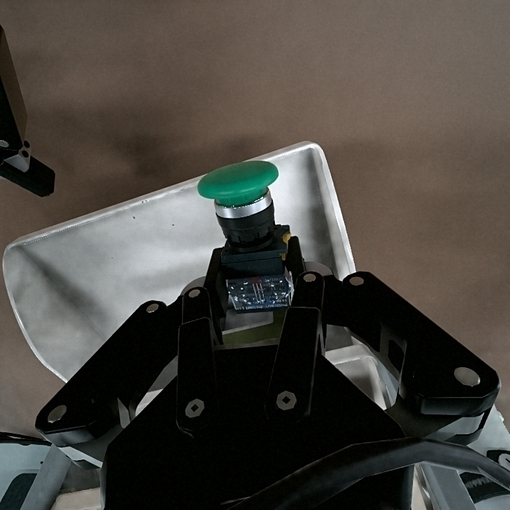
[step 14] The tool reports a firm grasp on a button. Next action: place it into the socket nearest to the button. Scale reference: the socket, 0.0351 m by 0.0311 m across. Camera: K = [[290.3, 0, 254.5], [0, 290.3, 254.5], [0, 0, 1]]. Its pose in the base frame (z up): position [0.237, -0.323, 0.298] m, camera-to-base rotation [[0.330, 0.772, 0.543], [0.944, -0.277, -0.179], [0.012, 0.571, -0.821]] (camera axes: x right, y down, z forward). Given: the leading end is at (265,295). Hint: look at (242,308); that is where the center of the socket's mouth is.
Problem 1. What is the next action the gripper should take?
Tilt the button's back end 8° to the left, pivoting on its leading end. Turn it 5° anticlockwise, as seen from its back end. Shift the button 16.9 mm to the left and 12.1 mm away from the viewer. Then guide it straight in.
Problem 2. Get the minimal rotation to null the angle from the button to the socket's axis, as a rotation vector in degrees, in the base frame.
[0, 3, 8]
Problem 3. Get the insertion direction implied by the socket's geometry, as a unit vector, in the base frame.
[1.00, 0.00, 0.00]
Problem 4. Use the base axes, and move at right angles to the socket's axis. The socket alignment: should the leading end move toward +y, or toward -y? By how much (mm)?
19.8 mm -y
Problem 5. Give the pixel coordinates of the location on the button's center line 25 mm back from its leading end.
(257,262)
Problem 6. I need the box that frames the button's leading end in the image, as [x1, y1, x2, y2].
[236, 278, 291, 314]
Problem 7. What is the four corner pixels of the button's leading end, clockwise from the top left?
(243,283), (291,278), (291,310), (236,314)
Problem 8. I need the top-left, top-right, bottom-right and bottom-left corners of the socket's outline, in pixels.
(220,298), (266,286), (268,320), (215,333)
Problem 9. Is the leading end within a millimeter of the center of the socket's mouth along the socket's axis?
No
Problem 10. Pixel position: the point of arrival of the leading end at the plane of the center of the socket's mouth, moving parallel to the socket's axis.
(271,308)
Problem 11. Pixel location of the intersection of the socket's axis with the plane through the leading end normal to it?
(236,296)
